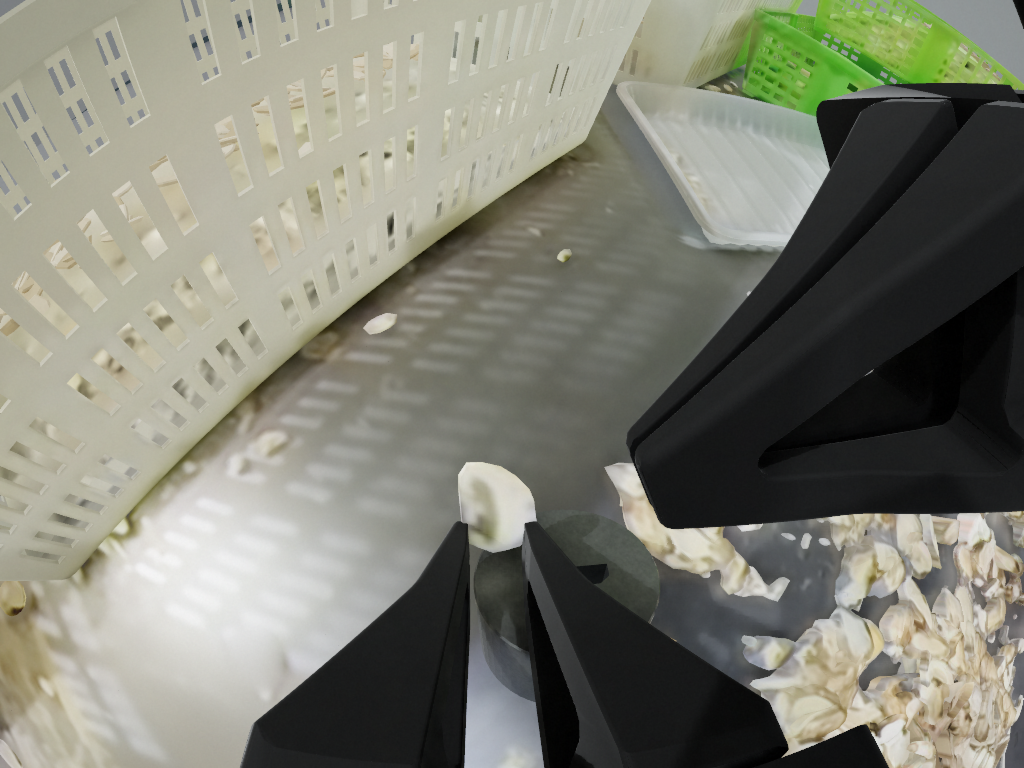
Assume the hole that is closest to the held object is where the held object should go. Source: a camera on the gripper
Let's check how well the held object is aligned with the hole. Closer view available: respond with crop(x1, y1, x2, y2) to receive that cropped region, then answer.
crop(350, 340, 680, 670)
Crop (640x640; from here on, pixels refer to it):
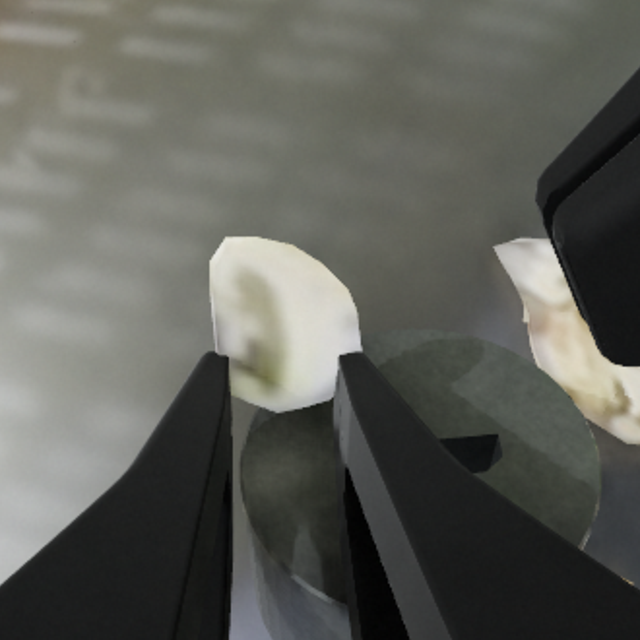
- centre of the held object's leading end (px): [300, 405]
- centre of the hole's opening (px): [423, 459]
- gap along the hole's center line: 7.9 mm
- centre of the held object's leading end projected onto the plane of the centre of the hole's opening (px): [301, 439]
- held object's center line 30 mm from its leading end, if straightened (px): [295, 238]
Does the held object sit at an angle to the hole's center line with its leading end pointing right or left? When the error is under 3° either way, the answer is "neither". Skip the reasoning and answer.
right
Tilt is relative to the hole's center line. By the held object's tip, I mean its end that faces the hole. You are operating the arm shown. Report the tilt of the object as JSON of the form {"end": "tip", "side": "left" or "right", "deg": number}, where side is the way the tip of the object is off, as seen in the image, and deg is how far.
{"end": "tip", "side": "right", "deg": 7}
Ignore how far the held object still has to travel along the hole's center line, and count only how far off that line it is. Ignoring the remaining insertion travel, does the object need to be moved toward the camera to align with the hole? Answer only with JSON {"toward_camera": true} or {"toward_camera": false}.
{"toward_camera": true}
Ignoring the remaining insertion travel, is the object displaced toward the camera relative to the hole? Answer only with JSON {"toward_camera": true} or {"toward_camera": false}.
{"toward_camera": false}
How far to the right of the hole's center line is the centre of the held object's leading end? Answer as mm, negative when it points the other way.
-16.6
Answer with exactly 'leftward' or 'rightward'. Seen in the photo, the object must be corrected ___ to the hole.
rightward
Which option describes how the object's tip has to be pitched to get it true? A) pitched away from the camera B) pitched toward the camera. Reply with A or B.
B
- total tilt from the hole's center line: 7°
